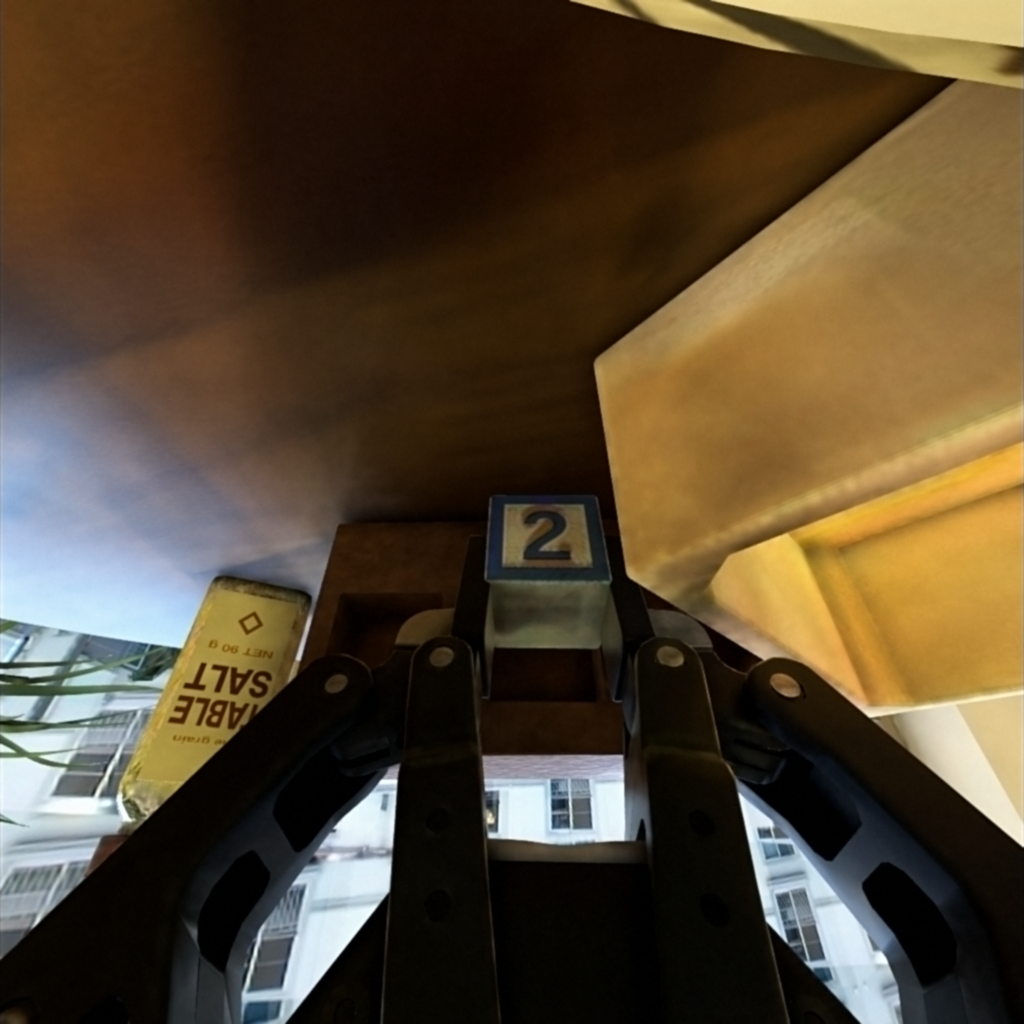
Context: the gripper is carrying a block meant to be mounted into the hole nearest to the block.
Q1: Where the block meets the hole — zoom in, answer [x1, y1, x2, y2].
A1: [410, 460, 700, 750]
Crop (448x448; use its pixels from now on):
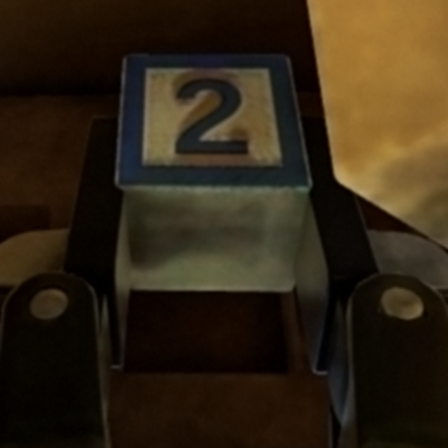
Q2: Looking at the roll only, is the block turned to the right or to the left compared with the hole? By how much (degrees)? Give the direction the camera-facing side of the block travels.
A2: left, 1°
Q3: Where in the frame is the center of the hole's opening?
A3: (205, 281)
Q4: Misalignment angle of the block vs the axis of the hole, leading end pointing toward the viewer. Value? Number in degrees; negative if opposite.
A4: 9
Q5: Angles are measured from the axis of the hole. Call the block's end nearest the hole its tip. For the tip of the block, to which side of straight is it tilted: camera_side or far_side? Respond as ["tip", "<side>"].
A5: ["tip", "camera_side"]
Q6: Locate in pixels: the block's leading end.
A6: (206, 221)
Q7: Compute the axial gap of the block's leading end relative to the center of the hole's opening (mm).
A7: 10 mm
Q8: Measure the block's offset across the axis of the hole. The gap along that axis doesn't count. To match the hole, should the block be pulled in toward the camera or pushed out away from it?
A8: Pulled in
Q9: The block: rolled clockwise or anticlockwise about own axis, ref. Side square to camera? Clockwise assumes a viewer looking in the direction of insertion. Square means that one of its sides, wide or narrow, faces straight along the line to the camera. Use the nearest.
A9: anticlockwise
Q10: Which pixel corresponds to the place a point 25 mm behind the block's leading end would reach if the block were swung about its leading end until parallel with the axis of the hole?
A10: (211, 152)
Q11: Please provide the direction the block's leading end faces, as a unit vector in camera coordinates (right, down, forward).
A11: [0.02, 0.73, 0.69]
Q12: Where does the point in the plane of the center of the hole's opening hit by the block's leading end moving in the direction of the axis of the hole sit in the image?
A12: (205, 242)
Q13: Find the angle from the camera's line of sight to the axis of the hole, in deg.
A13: 22°
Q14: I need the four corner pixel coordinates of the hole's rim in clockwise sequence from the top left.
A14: (121, 202), (282, 200), (303, 373), (115, 374)
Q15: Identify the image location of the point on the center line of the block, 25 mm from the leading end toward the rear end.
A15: (210, 134)
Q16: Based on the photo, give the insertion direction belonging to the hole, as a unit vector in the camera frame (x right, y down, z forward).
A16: [0.03, 0.61, 0.79]
